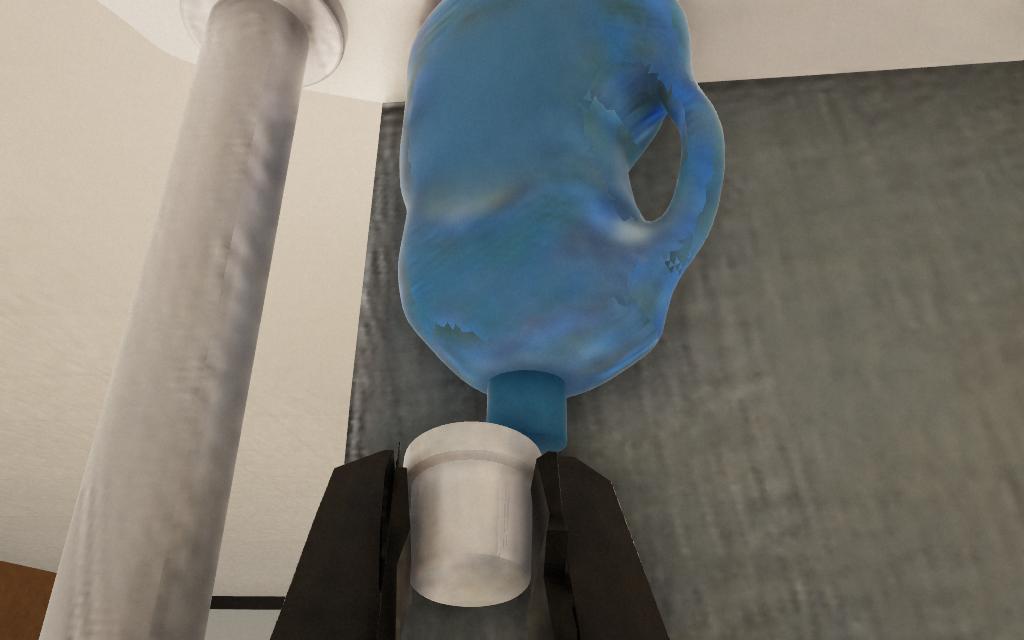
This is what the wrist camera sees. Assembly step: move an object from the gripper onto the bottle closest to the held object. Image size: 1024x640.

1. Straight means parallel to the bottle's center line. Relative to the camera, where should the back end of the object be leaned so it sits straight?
Away from the camera

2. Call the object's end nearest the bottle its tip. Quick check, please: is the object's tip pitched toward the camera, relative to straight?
No

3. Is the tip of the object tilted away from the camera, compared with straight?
Yes

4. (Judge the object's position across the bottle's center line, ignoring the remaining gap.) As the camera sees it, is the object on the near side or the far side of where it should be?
the near side

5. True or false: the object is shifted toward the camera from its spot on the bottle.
True

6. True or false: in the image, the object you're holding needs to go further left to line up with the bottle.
False

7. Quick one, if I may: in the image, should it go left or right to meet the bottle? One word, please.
right

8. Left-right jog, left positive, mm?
-9.8 mm
